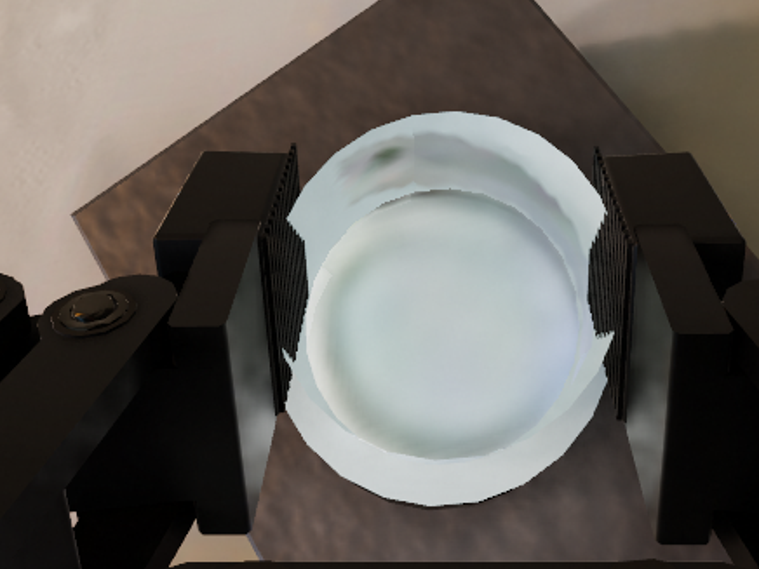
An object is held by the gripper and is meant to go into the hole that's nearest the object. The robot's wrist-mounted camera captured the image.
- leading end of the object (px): (439, 344)
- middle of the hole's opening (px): (439, 347)
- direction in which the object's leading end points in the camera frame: [0.04, 0.34, 0.94]
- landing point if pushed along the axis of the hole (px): (441, 346)
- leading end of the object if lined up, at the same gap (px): (437, 344)
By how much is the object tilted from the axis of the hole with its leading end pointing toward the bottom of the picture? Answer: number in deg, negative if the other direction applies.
-0.6
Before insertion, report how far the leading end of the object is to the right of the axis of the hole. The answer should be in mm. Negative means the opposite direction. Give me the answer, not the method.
+0.3
